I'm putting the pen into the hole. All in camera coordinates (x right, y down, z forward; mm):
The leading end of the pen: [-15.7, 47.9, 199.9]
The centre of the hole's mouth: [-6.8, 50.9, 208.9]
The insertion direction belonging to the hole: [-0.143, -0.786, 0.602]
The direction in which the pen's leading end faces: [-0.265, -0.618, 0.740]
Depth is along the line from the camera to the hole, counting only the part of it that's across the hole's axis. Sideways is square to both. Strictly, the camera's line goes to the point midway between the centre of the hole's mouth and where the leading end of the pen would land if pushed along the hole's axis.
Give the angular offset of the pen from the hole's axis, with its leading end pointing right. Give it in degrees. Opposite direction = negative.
-7
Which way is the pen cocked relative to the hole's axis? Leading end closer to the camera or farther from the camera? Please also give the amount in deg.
farther, 12 deg
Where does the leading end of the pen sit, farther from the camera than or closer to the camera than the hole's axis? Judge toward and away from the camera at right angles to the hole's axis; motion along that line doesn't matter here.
closer
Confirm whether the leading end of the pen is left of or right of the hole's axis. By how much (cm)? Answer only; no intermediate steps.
left, 0.92 cm
